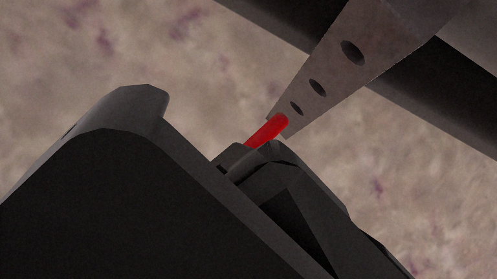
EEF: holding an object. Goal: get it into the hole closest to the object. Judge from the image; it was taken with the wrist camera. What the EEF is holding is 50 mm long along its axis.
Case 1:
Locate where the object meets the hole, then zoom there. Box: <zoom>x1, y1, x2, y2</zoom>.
<zoom>220, 40, 340, 160</zoom>
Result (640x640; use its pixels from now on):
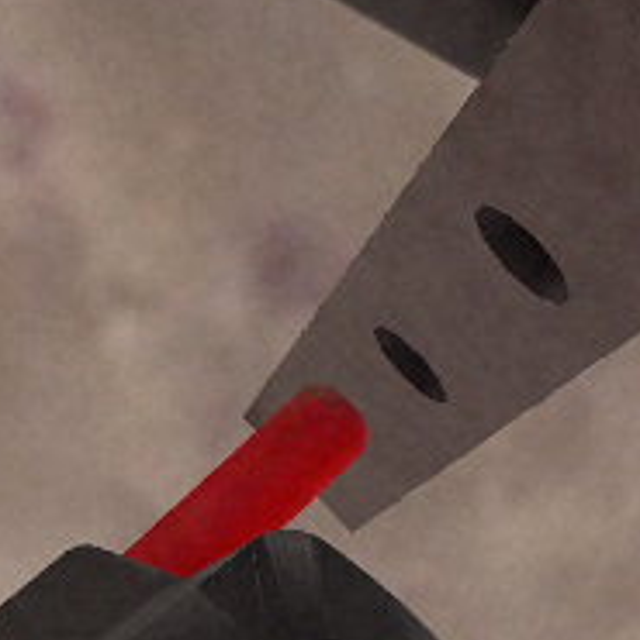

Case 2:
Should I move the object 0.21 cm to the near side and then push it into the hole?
Not yet. That move goes the wrong way. Move the object 0.21 cm to the far side. Then slide it straight in.

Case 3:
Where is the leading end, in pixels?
(350, 405)

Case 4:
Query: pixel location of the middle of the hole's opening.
(521, 255)

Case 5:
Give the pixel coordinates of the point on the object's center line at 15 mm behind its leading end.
(190, 553)

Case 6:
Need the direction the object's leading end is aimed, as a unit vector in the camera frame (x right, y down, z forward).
[0.73, -0.67, 0.15]

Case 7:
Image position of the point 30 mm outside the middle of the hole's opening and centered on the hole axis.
(208, 543)

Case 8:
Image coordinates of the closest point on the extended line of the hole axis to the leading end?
(349, 414)

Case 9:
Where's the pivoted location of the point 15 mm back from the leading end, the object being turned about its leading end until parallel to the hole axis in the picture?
(189, 553)
